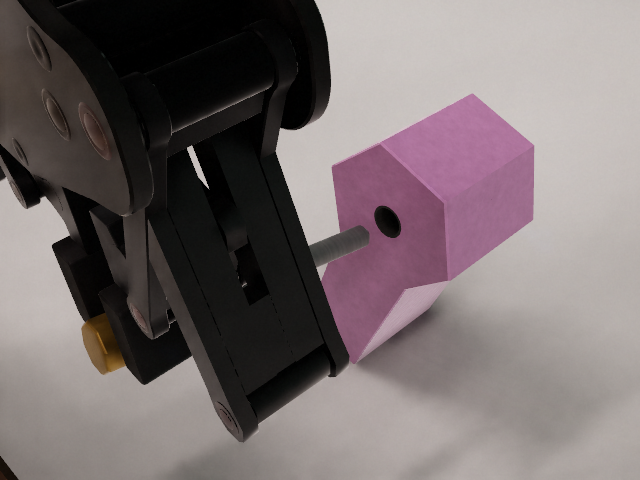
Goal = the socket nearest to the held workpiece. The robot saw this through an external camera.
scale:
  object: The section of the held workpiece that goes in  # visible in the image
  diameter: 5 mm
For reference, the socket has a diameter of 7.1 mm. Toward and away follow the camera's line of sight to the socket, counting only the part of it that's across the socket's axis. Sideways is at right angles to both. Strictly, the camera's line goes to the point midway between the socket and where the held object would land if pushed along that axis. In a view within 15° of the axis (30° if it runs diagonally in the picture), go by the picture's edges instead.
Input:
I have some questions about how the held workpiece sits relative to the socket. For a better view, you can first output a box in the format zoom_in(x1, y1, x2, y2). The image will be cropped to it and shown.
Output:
zoom_in(280, 170, 420, 310)
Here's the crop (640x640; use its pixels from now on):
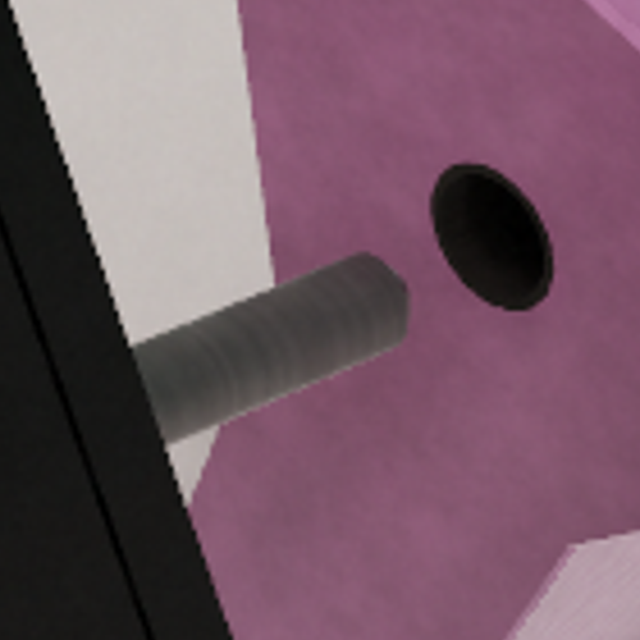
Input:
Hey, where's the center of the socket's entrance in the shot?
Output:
(491, 237)
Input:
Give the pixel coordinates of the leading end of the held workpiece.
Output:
(395, 292)
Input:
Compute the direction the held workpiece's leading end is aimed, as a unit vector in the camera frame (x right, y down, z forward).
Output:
[0.77, -0.32, 0.55]
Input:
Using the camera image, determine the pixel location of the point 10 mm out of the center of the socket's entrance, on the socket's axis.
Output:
(354, 322)
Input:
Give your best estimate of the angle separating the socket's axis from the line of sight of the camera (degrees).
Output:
51°
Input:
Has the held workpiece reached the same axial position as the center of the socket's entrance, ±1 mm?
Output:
No
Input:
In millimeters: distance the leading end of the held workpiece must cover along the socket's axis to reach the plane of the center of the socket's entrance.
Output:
8.3 mm
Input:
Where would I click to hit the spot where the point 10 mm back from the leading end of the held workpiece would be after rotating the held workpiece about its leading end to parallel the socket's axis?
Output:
(250, 382)
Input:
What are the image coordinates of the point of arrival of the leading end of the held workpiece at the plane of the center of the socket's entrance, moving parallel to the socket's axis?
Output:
(507, 222)
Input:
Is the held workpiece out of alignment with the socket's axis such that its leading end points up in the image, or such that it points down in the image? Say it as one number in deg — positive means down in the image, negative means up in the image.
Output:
7
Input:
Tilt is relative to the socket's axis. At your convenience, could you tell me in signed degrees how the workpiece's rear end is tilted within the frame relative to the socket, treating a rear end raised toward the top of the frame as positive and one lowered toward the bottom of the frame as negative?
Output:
+7°
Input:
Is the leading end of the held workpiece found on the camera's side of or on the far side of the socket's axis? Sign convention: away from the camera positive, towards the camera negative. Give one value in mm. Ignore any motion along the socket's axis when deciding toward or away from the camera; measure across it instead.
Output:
-1.7
